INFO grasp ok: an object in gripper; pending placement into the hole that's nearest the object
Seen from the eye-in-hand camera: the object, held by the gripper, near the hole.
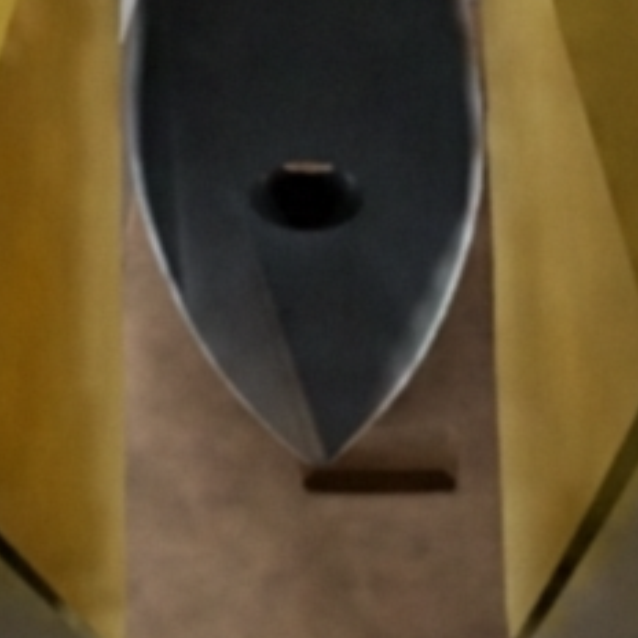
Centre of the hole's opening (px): (380, 459)
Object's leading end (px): (319, 450)
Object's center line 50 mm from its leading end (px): (308, 183)
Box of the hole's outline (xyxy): [294, 424, 465, 493]
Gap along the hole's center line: 5.1 mm
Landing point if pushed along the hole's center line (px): (320, 466)

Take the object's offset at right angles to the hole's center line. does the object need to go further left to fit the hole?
no

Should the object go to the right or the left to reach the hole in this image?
The right

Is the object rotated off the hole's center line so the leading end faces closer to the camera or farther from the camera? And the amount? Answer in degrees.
Closer, 6.8°

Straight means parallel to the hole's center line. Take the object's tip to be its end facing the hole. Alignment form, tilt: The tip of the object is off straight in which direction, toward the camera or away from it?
The tip is off straight by 6.8° toward the camera.

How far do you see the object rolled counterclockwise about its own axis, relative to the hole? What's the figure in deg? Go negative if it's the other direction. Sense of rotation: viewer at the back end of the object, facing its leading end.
+0.9

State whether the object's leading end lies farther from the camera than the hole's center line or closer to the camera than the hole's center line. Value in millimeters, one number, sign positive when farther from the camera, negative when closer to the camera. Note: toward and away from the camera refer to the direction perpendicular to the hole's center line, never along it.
-0.8
